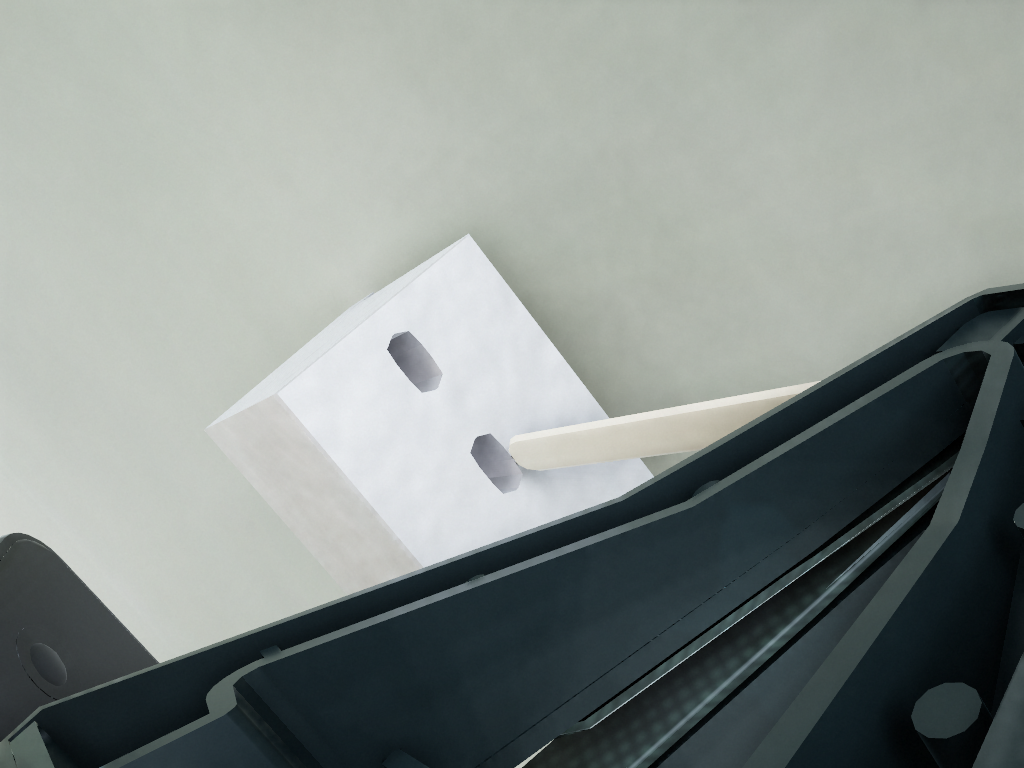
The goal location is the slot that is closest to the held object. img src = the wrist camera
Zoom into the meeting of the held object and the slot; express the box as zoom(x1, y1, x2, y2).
zoom(440, 340, 710, 610)
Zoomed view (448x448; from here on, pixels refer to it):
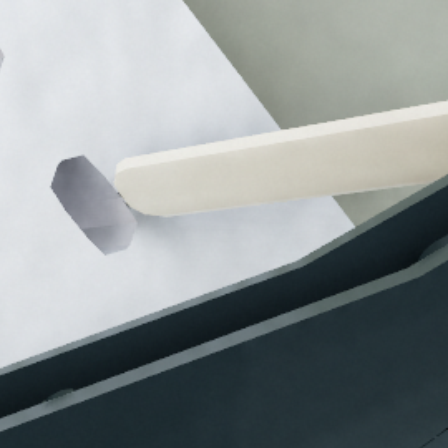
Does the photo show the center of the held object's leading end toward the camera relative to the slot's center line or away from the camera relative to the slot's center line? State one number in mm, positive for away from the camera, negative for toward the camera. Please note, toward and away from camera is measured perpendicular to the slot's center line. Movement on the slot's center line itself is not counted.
1.8
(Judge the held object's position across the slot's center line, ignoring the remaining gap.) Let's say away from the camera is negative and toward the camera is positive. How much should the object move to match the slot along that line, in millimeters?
+1.8 mm
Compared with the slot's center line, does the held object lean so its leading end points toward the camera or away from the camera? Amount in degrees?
11° toward
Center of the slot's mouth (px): (94, 204)
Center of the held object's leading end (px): (123, 191)
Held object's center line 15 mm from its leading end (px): (249, 171)
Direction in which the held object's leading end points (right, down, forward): [-0.61, 0.15, 0.77]
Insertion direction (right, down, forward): [-0.45, 0.13, 0.88]
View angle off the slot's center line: 26°
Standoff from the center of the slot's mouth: 1.7 mm
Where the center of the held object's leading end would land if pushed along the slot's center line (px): (113, 192)
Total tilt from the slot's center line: 11°
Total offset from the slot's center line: 2.0 mm
